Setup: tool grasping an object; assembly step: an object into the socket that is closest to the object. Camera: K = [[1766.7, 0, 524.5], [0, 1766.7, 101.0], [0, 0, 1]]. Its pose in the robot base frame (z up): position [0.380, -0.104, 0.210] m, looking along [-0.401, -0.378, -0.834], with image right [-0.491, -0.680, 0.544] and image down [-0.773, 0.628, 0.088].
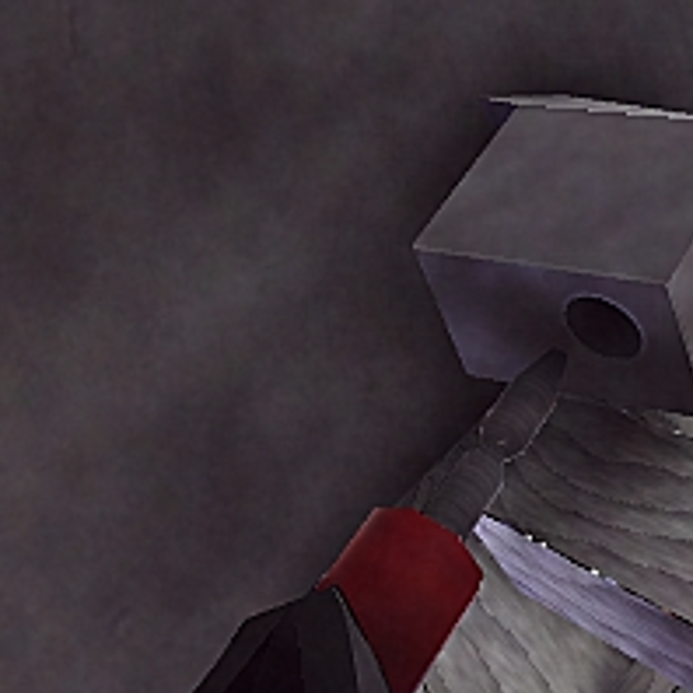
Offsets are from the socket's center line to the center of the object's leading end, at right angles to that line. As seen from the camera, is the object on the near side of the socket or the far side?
far
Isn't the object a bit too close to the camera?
No
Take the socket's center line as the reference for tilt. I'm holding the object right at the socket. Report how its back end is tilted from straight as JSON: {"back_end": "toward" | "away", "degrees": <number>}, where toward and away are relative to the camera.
{"back_end": "toward", "degrees": 2}
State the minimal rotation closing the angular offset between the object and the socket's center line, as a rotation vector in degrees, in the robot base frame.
[-1, -1, 2]
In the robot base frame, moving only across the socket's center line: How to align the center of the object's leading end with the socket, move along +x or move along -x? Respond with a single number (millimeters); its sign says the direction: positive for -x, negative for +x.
-2.7
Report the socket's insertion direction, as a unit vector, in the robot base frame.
[-0.01, -0.94, -0.34]
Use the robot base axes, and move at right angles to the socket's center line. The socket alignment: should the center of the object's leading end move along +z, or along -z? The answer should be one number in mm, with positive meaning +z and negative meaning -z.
7.3
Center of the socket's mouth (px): (603, 328)
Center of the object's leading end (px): (559, 354)
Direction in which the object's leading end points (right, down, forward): [0.47, -0.58, 0.67]
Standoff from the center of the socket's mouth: 1.3 mm
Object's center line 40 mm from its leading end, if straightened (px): (392, 615)
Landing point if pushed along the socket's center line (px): (564, 346)
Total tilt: 2 deg
